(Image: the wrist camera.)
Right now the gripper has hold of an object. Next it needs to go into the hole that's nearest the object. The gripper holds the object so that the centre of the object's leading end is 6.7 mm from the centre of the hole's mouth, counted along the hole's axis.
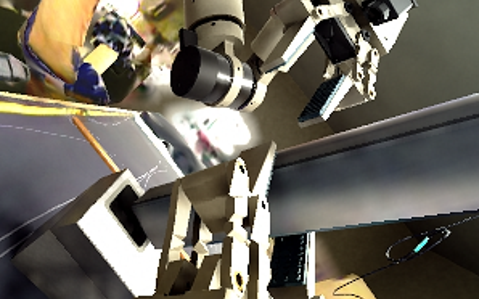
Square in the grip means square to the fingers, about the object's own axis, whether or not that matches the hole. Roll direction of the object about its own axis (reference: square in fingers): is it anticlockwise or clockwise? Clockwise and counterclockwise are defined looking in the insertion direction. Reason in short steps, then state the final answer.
Across its leading end, its midline runs from (139, 197) to (163, 240)
Square in the fingers, that would run from (137, 199) to (164, 238)
So it's rolled about 7° clockwise
Answer: clockwise

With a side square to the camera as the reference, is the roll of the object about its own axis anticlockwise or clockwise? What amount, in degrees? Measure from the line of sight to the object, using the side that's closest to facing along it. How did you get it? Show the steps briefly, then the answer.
Across its leading end, its midline runs from (139, 197) to (163, 240)
Square to the camera, that would run from (146, 193) to (156, 245)
So it's rolled about 26° anticlockwise
Answer: 26° anticlockwise

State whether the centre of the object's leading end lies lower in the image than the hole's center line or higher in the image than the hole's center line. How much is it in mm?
5.7 mm lower

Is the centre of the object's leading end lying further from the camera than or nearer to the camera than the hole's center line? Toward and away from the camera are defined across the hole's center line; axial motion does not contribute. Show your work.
Leading end at (151, 219), hole at (134, 215)
Gap along the axis ≈ 6.7 mm
Pushed straight in, it lands at (145, 220)
Its miss has a component of 10.2 px further from the camera
Scale that way ≈ 0.95 px/mm
Offset = 10.2 / 0.95 = 10.7 mm
Answer: further

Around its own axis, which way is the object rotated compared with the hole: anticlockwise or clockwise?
clockwise

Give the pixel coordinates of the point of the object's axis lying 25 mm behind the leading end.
(175, 214)

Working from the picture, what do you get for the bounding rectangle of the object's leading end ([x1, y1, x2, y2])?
[128, 188, 171, 251]

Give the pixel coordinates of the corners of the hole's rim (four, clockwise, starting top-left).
(128, 182), (157, 223), (139, 249), (107, 206)

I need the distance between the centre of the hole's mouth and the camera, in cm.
26.4 cm

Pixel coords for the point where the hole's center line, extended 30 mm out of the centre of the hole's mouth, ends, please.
(162, 208)

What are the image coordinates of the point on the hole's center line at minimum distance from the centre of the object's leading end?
(139, 213)

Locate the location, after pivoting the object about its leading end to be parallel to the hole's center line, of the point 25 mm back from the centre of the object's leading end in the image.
(175, 214)
